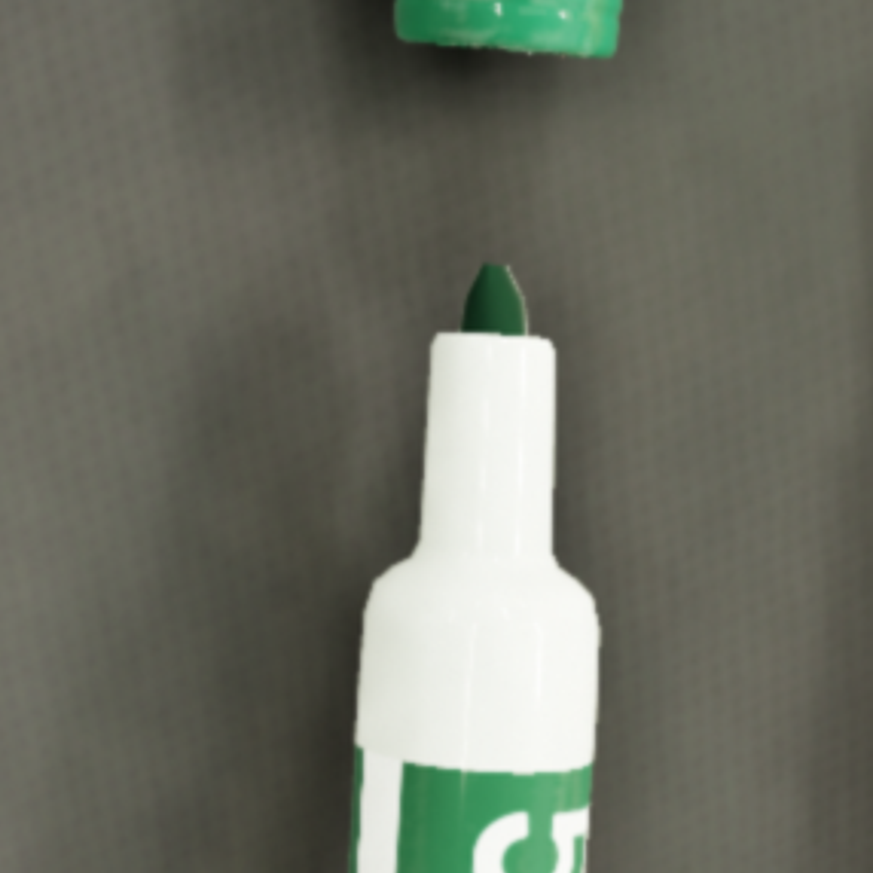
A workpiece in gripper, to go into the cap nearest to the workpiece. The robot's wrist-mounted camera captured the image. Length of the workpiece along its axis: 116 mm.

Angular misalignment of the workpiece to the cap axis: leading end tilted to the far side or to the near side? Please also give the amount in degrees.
far side, 9°
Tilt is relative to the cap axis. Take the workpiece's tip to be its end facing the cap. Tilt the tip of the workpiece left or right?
Right
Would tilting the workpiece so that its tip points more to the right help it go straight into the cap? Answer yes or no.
yes
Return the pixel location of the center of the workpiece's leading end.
(495, 265)
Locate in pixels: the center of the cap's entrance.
(505, 48)
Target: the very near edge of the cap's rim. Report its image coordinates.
(505, 47)
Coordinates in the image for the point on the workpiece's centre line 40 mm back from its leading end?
(469, 815)
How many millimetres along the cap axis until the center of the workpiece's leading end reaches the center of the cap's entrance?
16 mm
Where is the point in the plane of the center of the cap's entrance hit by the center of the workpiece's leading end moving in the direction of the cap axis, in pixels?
(506, 48)
